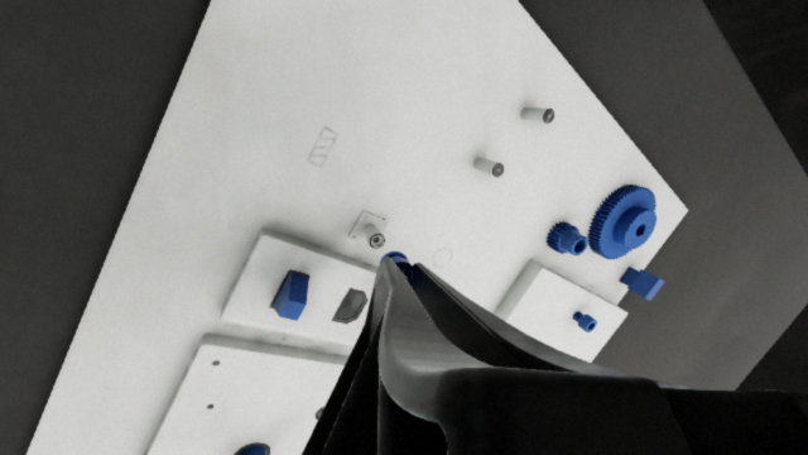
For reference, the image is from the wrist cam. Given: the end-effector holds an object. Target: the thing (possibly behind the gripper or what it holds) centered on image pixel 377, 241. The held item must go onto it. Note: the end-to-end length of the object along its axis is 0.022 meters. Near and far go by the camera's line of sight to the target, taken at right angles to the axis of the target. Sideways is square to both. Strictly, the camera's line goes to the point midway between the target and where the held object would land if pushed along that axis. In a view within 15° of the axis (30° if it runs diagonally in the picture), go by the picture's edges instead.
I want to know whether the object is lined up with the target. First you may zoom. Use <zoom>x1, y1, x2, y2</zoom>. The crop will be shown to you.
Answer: <zoom>310, 200, 440, 330</zoom>
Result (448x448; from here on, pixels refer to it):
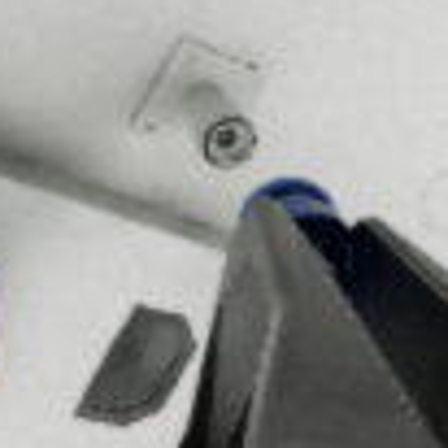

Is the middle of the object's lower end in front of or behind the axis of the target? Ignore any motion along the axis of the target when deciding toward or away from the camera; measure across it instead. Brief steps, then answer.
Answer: Leading end at (286,223), target at (230,144)
Gap along the axis ≈ 15.6 mm
Pushed straight on, it lands at (251,174)
Its miss has a component of 36.8 px away from the viewer
Scale that way ≈ 5.59 px/mm
Offset = 36.8 / 5.59 = 6.6 mm
Answer: Behind

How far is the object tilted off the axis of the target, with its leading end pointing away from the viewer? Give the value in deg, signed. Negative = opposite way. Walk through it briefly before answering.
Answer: Leading end at (286,223)
10 mm back along its center line: (303,249)
If it were straight, that would be at (312,260)
The difference has a component of 13.2 px toward the viewer
At about 5.97 px/mm, that's 13.2 / 5.97 = 2.2 mm
Its back end leans asin(2.2 / 10) = 13° that way, so its leading end points away from the viewer
Answer: 13

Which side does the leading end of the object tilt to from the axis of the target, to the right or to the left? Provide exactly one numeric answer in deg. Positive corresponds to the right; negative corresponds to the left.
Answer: 1
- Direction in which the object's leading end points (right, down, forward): [-0.25, -0.22, 0.94]
